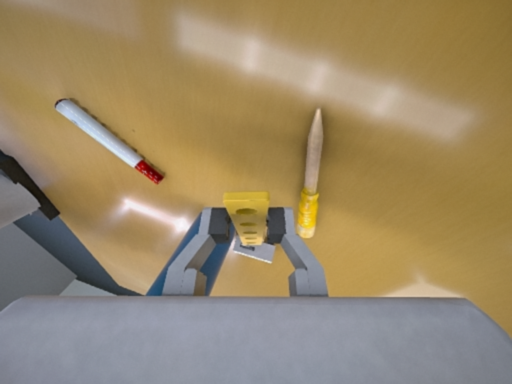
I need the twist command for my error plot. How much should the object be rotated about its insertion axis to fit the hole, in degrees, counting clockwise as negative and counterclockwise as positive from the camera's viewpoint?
-16°
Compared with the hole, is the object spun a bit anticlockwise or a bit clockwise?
anticlockwise
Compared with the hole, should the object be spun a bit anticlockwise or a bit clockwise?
clockwise
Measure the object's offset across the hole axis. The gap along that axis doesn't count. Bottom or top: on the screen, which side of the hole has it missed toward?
bottom
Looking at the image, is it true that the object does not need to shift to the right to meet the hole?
Yes
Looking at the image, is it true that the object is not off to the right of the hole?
No
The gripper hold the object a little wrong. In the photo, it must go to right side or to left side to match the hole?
Left side
